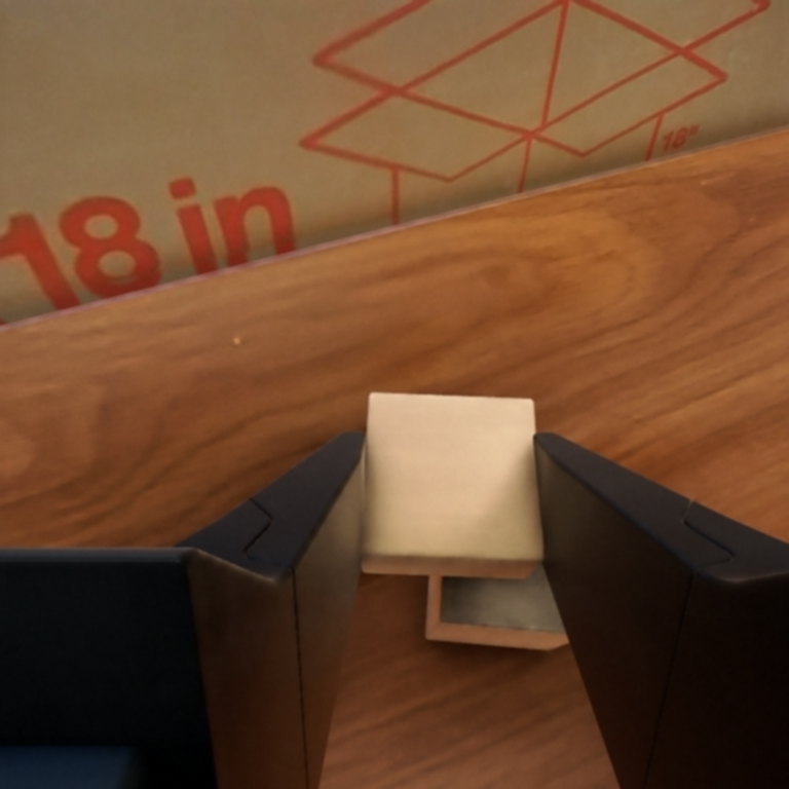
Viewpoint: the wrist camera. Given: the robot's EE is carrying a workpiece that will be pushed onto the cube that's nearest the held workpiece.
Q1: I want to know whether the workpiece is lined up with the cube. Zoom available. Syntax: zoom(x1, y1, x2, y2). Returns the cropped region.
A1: zoom(120, 319, 590, 789)
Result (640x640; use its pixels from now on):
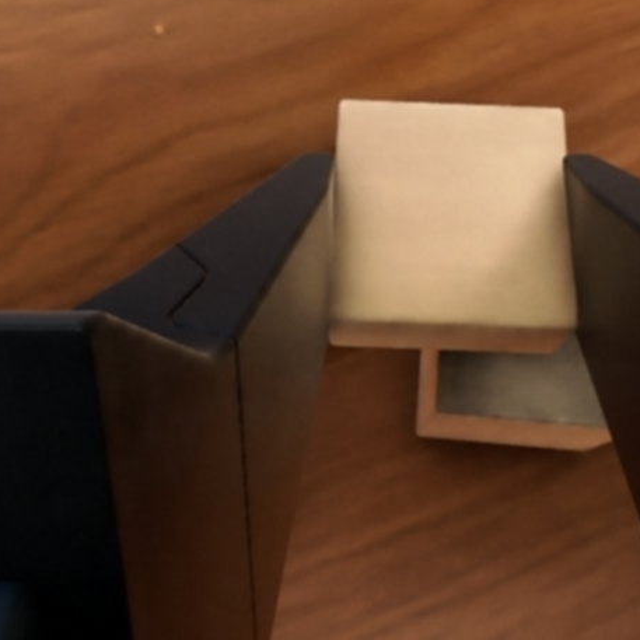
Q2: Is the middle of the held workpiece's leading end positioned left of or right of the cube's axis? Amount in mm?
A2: 15.0 mm left
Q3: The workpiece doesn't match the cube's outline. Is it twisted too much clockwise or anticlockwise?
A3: anticlockwise
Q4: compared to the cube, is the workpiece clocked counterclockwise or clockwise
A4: counterclockwise
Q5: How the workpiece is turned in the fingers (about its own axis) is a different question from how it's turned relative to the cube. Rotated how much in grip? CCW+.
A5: -2°
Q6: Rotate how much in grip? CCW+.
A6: +2°
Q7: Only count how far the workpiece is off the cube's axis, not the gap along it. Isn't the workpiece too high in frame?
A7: Yes
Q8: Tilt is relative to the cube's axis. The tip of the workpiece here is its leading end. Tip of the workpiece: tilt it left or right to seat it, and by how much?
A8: Left by 3°
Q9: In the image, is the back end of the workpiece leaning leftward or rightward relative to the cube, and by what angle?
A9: Leftward, 3°
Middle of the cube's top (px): (540, 315)
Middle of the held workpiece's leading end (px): (441, 245)
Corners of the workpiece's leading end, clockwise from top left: (341, 146), (542, 153), (553, 355), (329, 346)
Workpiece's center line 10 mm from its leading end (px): (447, 221)
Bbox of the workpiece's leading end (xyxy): [329, 146, 553, 355]
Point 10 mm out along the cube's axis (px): (558, 298)
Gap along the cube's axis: 7.8 mm
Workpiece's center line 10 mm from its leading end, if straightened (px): (452, 221)
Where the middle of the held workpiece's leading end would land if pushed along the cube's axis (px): (434, 261)
